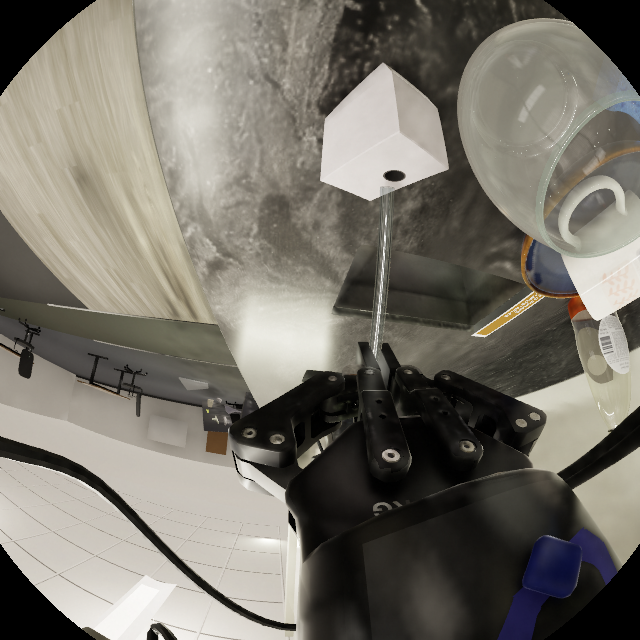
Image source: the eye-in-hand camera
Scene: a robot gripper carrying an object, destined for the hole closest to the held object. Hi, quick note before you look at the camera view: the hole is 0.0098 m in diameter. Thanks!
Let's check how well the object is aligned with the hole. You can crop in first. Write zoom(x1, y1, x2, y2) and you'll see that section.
zoom(350, 130, 450, 230)
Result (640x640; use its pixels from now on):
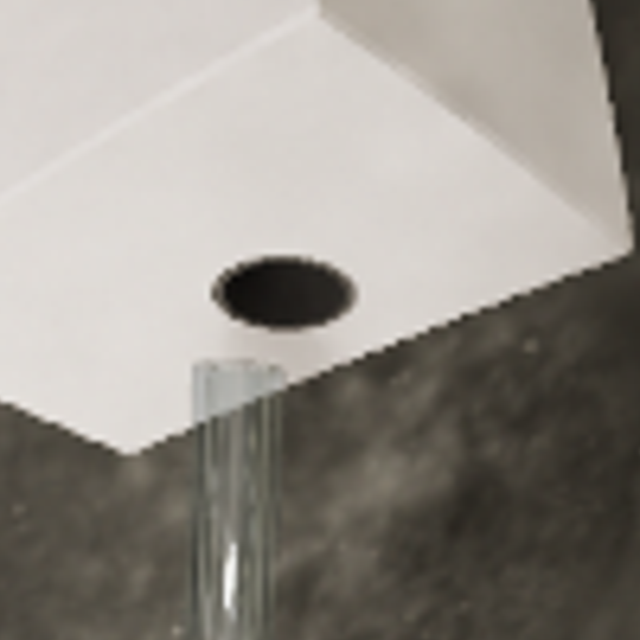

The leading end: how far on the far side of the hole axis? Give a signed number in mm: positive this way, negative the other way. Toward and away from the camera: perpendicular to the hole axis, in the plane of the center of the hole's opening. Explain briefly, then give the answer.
Leading end at (238, 365), hole at (284, 294)
Gap along the axis ≈ 3.8 mm
Pushed straight in, it lands at (237, 325)
Its miss has a component of 31.7 px further from the camera
Scale that way ≈ 6.36 px/mm
Offset = 31.7 / 6.36 = 5.0 mm
Final answer: 5.0

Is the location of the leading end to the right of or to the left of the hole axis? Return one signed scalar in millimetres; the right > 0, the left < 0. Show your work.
Leading end at (238, 365), hole at (284, 294)
Gap along the axis ≈ 3.8 mm
Pushed straight in, it lands at (237, 325)
Its miss has a component of 48.5 px to the left
Scale that way ≈ 12.48 px/mm
Offset = 48.5 / 12.48 = 3.9 mm
Final answer: -3.9

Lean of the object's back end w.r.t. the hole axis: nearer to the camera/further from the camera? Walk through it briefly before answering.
If it were straight, the object would be seen about 60° from end-on
It's seen about 83° from end-on
Its back end leans 83 - 60 = 23° further from the camera, so its leading end points nearer to the camera
Final answer: further

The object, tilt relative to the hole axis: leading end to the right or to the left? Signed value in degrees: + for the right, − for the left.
4

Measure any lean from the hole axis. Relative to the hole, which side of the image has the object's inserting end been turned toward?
Right

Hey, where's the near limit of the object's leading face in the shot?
(236, 358)

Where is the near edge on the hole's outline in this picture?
(283, 261)

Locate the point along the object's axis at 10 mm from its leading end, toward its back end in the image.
(234, 484)

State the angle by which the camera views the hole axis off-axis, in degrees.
58

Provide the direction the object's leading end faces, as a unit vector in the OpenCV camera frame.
[0.02, -0.93, -0.37]

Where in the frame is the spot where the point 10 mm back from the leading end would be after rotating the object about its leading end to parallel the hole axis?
(241, 472)
